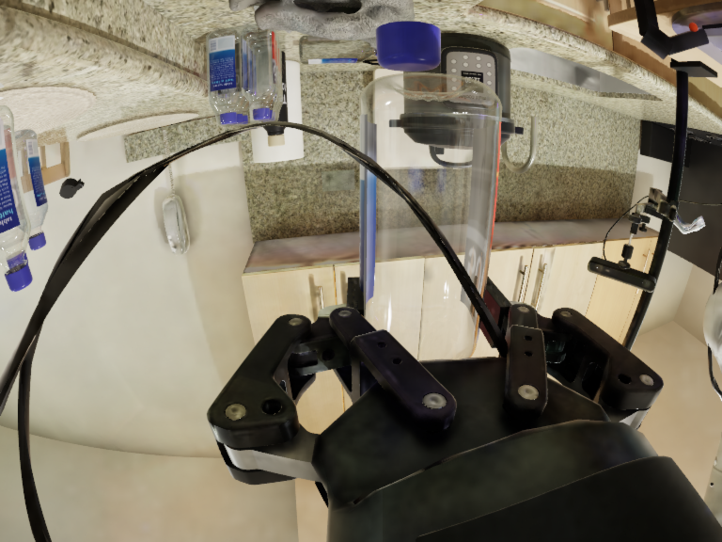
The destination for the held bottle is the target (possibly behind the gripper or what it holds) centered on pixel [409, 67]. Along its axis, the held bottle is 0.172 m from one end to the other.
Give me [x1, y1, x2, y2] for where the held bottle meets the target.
[340, 0, 600, 260]
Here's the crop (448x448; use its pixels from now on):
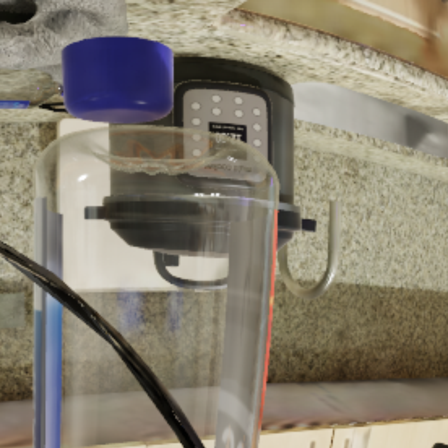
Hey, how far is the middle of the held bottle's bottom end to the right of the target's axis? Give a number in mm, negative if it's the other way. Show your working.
Leading end at (153, 145), target at (119, 116)
Gap along the axis ≈ 9.3 mm
Pushed straight on, it lands at (152, 112)
Its miss has a component of 33.1 px to the right
Scale that way ≈ 3.67 px/mm
Offset = 33.1 / 3.67 = 9.0 mm
Answer: 9.0
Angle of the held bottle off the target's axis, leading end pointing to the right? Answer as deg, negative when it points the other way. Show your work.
Leading end at (153, 145)
50 mm back along its center line: (149, 325)
If it were straight, that would be at (152, 323)
The difference has a component of 3.3 px to the left
At about 3.6 px/mm, that's 3.3 / 3.6 = 0.9 mm
Its back end leans asin(0.9 / 50) = 1° that way, so its leading end points to the right
Answer: 1
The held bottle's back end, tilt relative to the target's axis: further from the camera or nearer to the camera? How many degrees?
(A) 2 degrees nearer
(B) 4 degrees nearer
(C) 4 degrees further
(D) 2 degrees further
B
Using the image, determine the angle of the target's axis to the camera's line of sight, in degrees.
79 degrees
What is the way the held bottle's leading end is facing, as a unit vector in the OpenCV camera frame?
[0.00, -0.94, -0.35]
